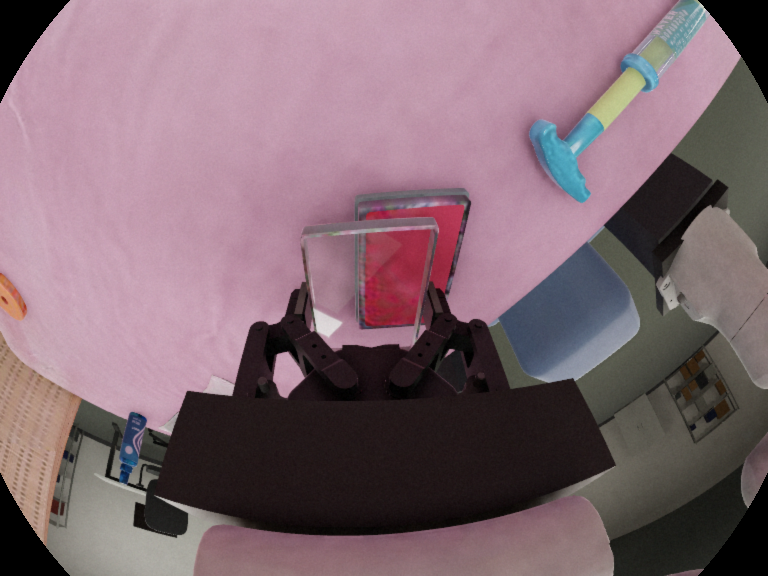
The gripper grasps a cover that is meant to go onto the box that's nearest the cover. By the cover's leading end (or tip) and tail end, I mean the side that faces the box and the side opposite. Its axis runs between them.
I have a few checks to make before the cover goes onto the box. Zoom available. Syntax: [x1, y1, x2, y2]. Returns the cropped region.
[140, 110, 480, 450]
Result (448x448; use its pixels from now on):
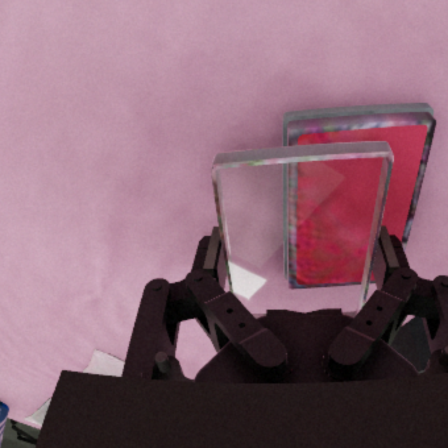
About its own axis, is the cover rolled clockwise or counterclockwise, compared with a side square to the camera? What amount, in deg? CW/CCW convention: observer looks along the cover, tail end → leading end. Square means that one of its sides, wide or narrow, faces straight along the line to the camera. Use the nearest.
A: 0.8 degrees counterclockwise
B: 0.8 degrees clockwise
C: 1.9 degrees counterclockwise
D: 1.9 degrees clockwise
D
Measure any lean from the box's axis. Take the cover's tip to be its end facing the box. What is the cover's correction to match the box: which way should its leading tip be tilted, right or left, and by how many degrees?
Left, 3.3 degrees
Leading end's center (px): (298, 245)
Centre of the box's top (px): (353, 217)
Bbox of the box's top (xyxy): [285, 121, 437, 290]
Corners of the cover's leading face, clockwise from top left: (209, 142), (390, 141), (358, 313), (237, 315)
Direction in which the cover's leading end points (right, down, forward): [-0.07, -0.68, 0.73]
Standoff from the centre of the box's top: 1.6 cm
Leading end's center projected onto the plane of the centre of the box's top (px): (296, 226)
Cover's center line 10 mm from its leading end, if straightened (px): (300, 258)
